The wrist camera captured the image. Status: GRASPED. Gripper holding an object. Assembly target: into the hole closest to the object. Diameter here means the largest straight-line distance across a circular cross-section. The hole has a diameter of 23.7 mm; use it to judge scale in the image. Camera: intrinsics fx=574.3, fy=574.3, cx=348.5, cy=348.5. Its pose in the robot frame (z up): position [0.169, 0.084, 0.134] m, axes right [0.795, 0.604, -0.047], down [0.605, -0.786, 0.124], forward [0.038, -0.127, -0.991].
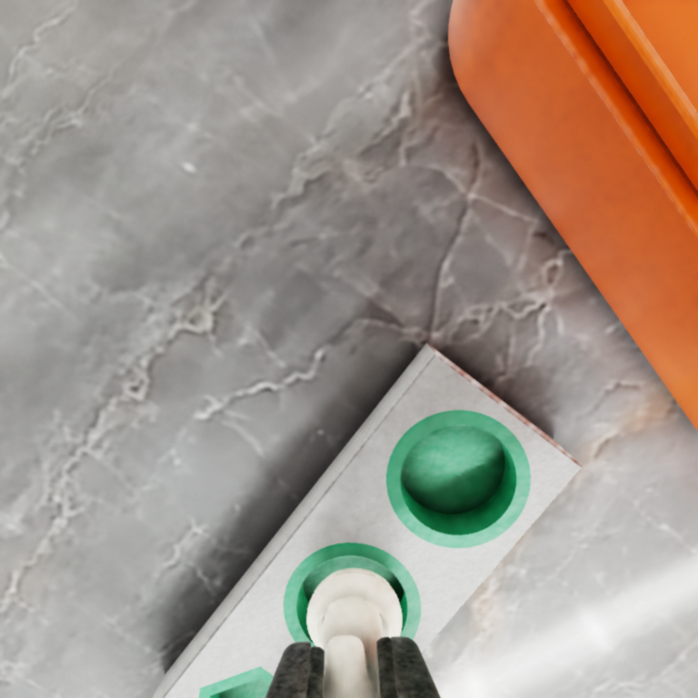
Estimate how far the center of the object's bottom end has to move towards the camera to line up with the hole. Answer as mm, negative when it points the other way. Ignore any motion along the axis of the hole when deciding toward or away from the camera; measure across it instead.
-5.0

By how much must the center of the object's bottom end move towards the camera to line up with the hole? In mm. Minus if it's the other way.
-5.0

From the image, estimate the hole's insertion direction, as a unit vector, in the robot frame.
[0.00, 0.00, -1.00]

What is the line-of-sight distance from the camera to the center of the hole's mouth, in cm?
13.4 cm

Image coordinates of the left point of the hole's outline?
[296, 603]

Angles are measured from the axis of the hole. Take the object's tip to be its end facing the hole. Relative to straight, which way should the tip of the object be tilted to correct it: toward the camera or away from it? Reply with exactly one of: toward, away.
away

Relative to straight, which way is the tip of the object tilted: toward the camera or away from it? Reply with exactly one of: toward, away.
toward

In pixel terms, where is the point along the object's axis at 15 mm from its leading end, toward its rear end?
[352, 658]

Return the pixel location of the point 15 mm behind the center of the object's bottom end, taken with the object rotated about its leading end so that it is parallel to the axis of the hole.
[351, 655]

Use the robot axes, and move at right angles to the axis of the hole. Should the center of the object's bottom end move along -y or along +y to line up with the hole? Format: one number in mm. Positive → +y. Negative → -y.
-4.5

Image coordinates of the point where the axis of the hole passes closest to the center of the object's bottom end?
[350, 629]

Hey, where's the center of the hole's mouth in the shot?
[351, 608]

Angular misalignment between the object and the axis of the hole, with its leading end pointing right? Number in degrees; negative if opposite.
-0.3

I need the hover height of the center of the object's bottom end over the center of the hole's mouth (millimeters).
7.4

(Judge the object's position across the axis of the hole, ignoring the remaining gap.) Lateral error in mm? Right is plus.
0.6 mm

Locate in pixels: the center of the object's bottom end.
[355, 606]

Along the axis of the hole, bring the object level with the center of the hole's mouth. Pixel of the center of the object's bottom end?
[356, 586]

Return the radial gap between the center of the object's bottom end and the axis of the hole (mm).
5.1
